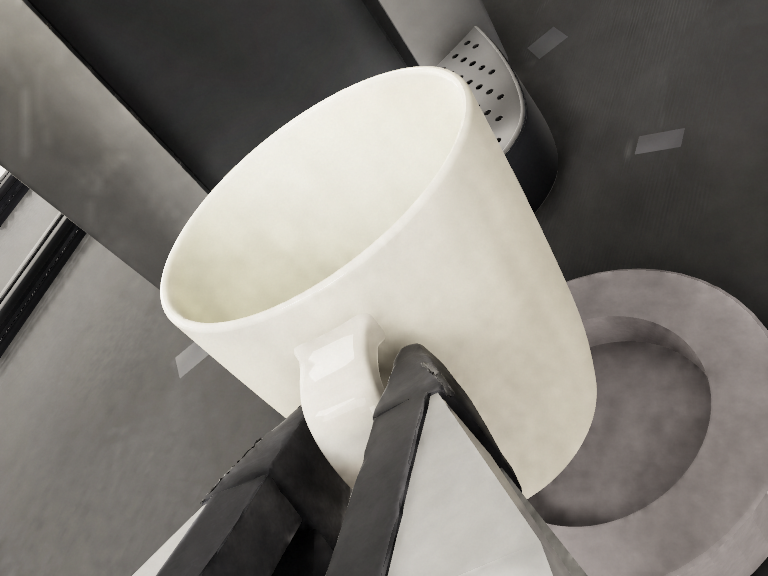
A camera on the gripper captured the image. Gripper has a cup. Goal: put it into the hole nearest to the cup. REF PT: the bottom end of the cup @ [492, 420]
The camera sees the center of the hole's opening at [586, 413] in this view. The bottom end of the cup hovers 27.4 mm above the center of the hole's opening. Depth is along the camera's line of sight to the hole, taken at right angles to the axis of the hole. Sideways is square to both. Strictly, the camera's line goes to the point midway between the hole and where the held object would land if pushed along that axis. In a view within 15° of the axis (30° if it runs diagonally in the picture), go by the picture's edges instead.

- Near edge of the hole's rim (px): [660, 496]
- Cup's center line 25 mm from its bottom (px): [447, 363]
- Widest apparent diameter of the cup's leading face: 222 px
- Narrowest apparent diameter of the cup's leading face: 158 px
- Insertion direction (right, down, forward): [0.53, 0.61, 0.60]
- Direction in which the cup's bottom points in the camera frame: [0.53, 0.66, 0.53]
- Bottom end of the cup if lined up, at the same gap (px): [549, 361]
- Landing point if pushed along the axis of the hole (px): [534, 468]
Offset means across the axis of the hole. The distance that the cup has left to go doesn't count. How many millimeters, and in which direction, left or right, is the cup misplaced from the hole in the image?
22.0 mm, left
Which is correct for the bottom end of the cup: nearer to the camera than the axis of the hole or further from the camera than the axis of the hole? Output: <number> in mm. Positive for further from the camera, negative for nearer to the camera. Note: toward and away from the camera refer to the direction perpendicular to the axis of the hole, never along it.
-4.2
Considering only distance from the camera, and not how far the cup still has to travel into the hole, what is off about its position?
It is too close to the camera
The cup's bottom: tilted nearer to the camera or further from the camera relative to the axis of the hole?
Nearer
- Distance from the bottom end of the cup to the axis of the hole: 22.4 mm
